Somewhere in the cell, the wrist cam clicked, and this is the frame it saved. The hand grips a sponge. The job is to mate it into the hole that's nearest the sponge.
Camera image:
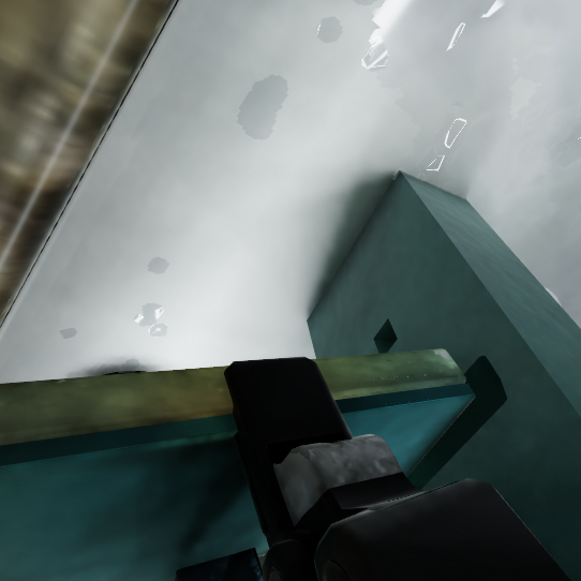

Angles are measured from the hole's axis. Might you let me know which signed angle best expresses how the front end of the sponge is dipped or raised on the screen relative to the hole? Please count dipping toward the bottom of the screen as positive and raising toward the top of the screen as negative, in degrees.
-15°
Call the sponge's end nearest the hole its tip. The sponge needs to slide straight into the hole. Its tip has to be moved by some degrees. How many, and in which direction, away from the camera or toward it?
3 degrees, toward the camera.
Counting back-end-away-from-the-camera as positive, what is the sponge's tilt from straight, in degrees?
-3 degrees
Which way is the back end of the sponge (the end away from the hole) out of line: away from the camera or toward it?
Toward it
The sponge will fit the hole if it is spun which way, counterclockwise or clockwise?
counterclockwise
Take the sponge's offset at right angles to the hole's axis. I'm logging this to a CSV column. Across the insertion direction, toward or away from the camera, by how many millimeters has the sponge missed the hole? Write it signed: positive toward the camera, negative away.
7.0
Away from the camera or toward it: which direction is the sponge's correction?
Away from the camera.
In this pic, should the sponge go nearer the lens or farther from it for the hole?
Farther
